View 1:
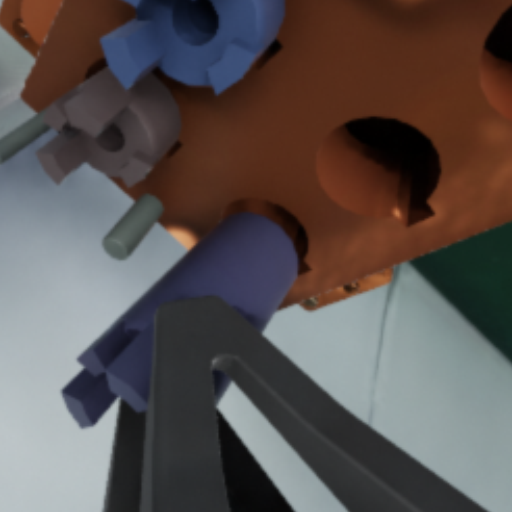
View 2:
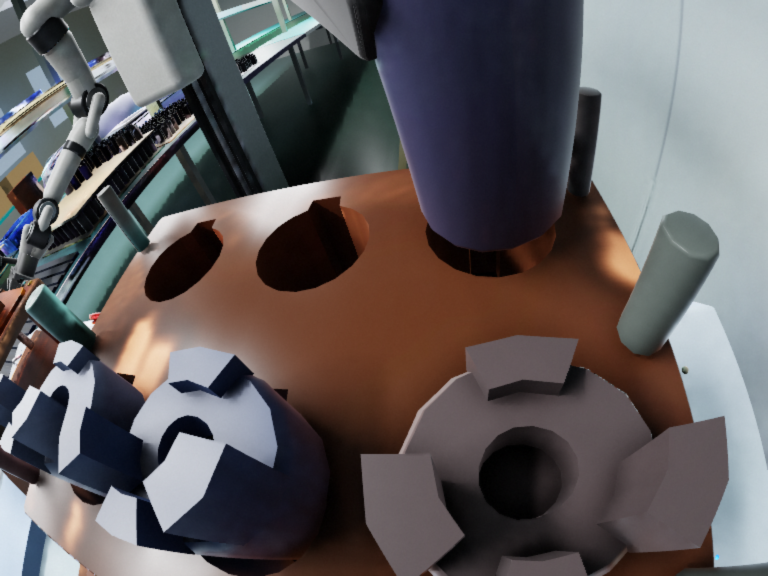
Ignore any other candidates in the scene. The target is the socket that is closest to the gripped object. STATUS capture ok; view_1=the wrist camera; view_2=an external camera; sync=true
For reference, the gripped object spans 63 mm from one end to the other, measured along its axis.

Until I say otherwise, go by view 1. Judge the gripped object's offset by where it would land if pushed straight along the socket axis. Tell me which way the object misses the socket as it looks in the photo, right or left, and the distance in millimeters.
Left, 2.1 millimeters
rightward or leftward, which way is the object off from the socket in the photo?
leftward
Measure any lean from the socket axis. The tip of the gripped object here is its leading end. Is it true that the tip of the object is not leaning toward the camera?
Yes
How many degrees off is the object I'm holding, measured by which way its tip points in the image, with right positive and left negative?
9.2°
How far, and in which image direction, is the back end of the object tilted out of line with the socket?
9.2° to the left
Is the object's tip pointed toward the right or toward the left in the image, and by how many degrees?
Toward the right, 9.2°
